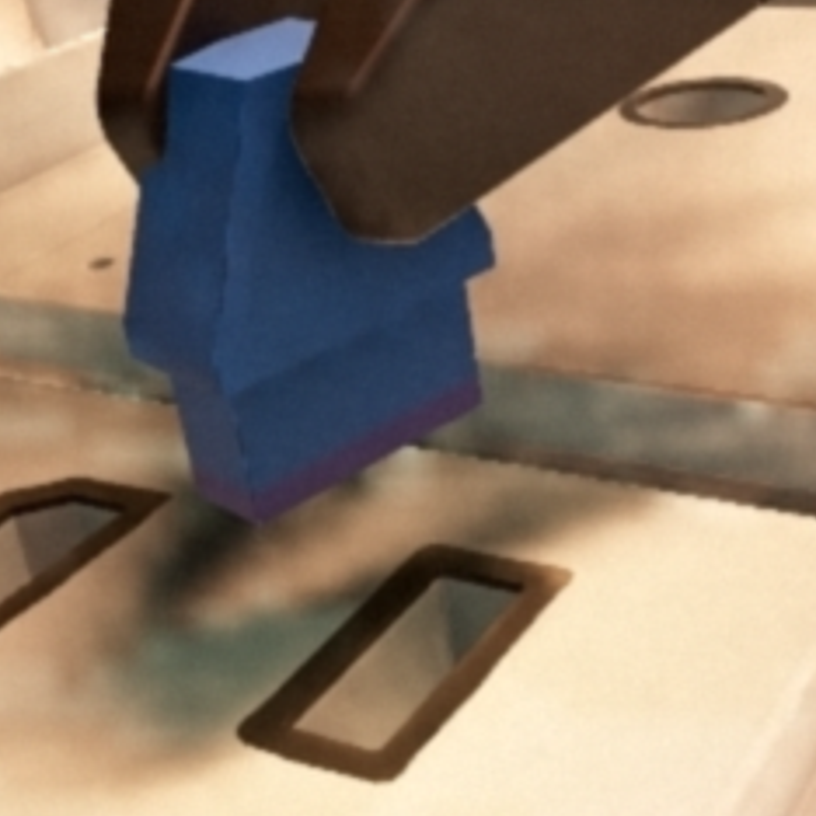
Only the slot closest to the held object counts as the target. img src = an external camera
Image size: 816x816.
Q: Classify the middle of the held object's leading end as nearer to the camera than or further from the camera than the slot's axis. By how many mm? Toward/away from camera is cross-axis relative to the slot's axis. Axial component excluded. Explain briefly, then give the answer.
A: Lower end at (344, 447), slot at (410, 651)
Gap along the axis ≈ 14.7 mm
Pushed straight in, it lands at (377, 639)
Its miss has a component of 17.5 px further from the camera
Scale that way ≈ 8.61 px/mm
Offset = 17.5 / 8.61 = 2.0 mm
So: further, 2.0 mm

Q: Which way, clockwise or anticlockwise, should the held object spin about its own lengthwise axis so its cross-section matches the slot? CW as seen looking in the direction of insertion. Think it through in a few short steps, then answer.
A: Across its lower end, its midline runs from (227, 509) to (450, 390)
Matched to the slot, that would run from (258, 520) to (418, 383)
So it's rolled about 17° clockwise
So: anticlockwise

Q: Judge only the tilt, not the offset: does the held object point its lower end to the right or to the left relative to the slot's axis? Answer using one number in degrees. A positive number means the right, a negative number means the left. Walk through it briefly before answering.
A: Lower end at (344, 447)
20 mm back along its center line: (286, 145)
If it were straight, that would be at (292, 143)
The difference has a component of 5.4 px to the left
At about 17.37 px/mm, that's 5.4 / 17.37 = 0.3 mm
Its upper end leans asin(0.3 / 20) = 1° that way, so its lower end points to the right
So: 1

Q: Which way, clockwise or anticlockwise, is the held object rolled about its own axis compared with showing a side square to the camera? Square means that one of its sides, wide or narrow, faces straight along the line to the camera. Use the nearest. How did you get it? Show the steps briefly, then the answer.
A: Across its lower end, its midline runs from (227, 509) to (450, 390)
Square to the camera, that would run from (201, 474) to (485, 420)
So it's rolled about 34° anticlockwise
So: anticlockwise

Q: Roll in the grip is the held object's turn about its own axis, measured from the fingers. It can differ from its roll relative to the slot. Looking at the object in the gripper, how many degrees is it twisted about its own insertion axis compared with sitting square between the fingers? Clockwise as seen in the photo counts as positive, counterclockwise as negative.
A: 20°

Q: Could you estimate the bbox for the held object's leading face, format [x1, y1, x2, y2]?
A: [196, 378, 484, 526]

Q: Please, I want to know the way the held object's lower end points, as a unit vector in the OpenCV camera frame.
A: [0.14, 0.89, 0.44]
